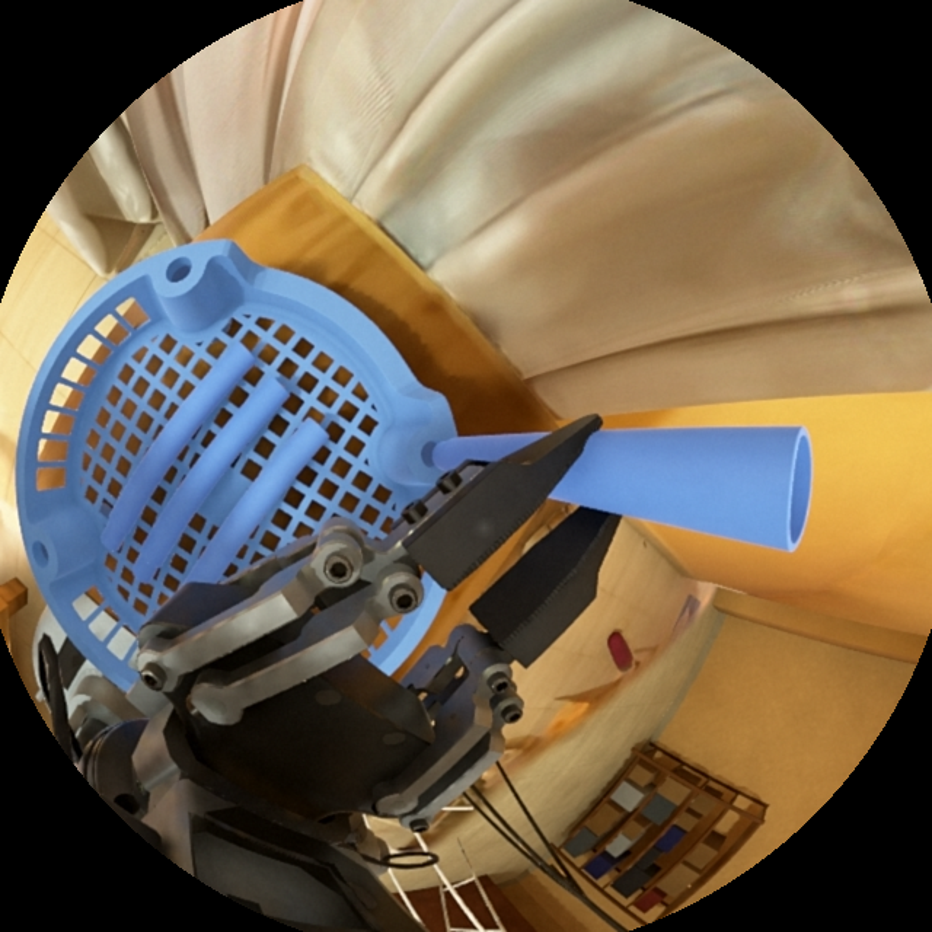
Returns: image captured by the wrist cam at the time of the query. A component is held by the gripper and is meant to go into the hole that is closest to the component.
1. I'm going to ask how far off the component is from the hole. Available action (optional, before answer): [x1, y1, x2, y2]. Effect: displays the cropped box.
[380, 370, 530, 520]
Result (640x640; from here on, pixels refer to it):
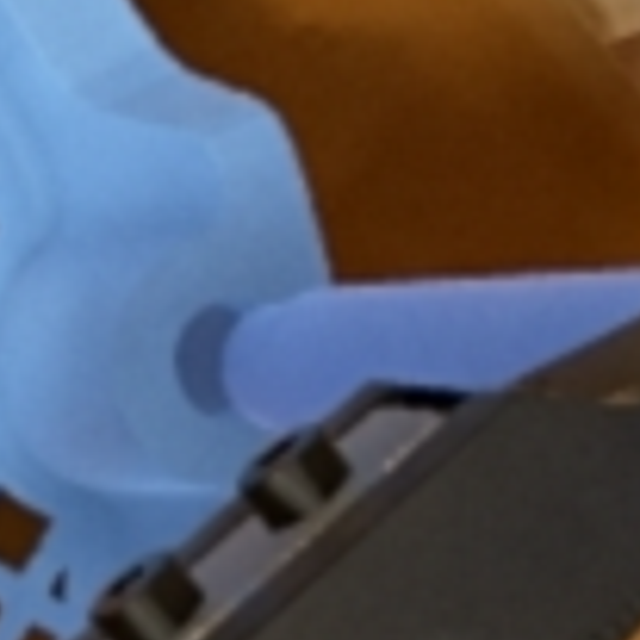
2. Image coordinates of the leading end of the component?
(279, 366)
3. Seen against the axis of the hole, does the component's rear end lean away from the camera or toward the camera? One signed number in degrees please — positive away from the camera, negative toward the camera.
-6
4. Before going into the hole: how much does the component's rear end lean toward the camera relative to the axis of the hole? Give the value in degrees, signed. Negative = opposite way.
6
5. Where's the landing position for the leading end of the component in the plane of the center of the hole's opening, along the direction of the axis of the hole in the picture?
(243, 363)
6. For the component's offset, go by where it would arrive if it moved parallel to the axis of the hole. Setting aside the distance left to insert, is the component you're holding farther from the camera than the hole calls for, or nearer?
Farther
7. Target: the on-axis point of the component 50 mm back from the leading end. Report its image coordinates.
(422, 378)
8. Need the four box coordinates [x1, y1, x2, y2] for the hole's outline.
[175, 298, 289, 422]
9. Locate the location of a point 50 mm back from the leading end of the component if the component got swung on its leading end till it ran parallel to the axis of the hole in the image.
(461, 378)
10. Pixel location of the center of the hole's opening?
(233, 360)
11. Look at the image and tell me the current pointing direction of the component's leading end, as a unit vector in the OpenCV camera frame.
[-0.37, -0.06, 0.93]
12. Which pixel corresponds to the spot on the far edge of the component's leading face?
(338, 369)
